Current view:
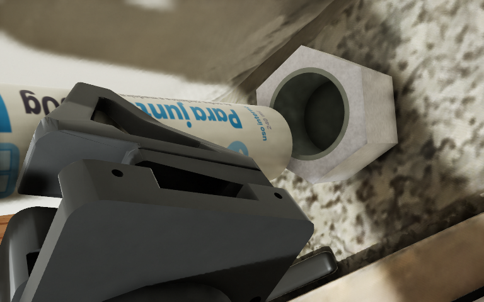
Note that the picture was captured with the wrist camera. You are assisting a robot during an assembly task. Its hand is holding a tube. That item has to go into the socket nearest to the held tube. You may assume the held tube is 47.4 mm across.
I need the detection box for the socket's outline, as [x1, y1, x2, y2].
[272, 72, 344, 155]
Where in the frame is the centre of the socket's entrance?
[306, 114]
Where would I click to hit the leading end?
[260, 144]
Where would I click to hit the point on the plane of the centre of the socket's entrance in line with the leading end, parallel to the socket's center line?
[266, 144]
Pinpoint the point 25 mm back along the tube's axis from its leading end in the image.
[234, 144]
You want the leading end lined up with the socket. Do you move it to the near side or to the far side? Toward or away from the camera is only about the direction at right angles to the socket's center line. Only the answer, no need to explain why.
Near side
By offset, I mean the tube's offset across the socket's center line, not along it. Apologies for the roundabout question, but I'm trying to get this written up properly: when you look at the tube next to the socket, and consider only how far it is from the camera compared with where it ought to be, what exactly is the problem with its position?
It's too far from the camera
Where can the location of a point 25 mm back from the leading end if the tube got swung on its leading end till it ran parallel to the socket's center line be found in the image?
[234, 144]
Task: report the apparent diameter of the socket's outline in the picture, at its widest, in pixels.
83
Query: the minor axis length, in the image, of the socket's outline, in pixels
71
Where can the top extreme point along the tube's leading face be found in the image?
[261, 106]
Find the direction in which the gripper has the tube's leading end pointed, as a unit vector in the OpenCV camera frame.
[0.63, -0.02, 0.78]
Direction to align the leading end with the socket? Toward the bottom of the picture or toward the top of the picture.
Up
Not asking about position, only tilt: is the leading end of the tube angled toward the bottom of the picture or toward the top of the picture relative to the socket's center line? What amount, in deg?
0 degrees
